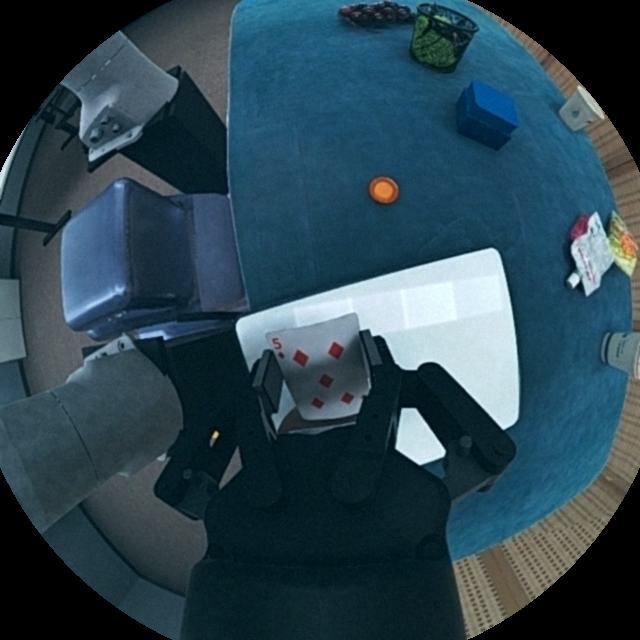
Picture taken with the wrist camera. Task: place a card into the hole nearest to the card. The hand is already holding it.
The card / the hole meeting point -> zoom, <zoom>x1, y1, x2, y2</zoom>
<zoom>230, 270, 410, 450</zoom>
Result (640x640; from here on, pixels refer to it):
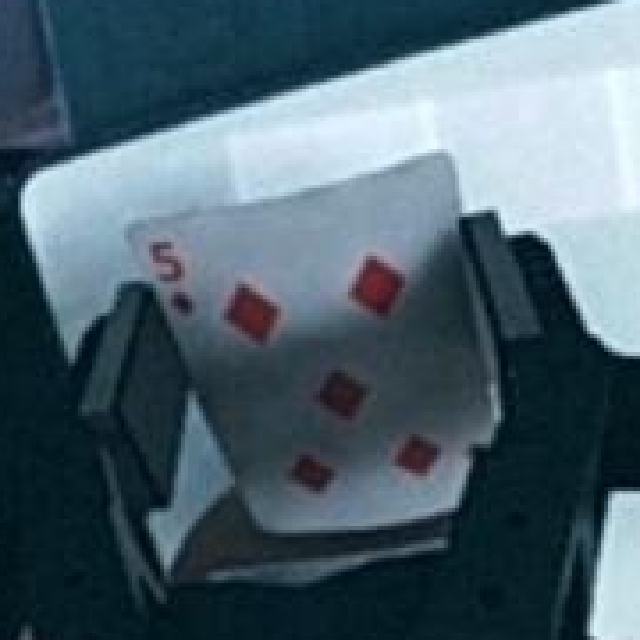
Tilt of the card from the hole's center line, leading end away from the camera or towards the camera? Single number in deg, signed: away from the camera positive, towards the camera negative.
3.8
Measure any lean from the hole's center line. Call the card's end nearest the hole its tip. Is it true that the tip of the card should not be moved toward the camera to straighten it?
No
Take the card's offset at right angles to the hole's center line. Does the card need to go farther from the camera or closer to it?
Closer to the camera, by 5.6 mm.
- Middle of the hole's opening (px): (357, 570)
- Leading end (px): (382, 520)
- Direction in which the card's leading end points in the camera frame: [0.22, 0.84, 0.49]
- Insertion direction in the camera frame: [0.23, 0.87, 0.43]
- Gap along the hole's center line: 7.6 mm
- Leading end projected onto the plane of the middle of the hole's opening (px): (388, 541)
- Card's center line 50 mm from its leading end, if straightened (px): (332, 349)
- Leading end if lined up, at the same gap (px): (350, 550)
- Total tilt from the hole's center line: 3.8°
